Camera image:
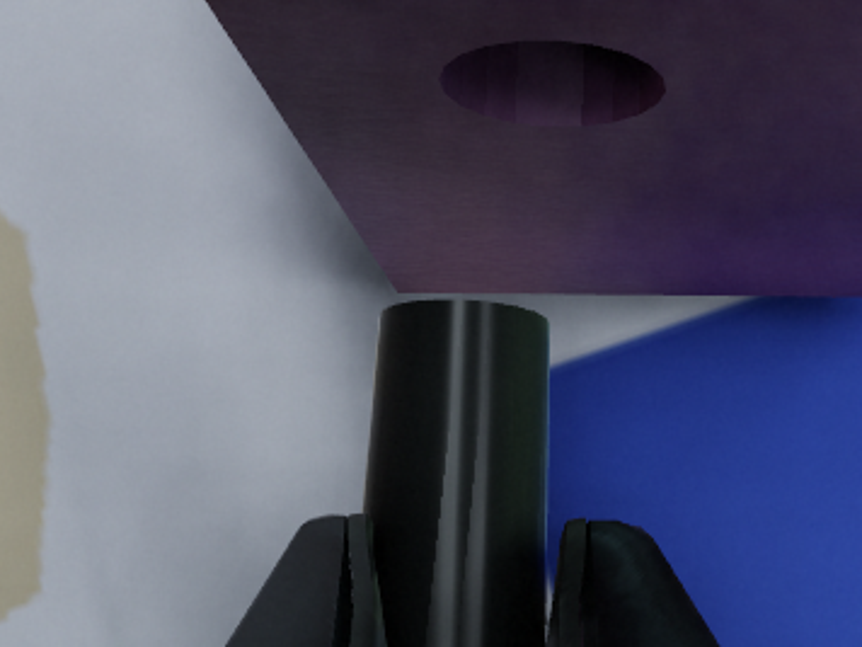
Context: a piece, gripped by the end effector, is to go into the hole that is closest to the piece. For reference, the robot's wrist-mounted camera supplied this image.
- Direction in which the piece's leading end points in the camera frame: [0.05, -0.91, 0.41]
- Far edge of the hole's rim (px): (548, 126)
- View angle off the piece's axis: 77°
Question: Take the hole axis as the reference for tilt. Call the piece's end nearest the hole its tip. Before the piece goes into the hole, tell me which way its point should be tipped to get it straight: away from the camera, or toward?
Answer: Away
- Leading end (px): (464, 320)
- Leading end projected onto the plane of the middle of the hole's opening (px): (473, 162)
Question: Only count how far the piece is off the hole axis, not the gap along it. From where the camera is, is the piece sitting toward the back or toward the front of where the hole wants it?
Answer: back
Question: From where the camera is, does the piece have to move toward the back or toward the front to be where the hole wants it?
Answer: front
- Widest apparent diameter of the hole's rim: 227 px
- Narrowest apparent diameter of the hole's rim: 86 px
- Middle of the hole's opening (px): (552, 85)
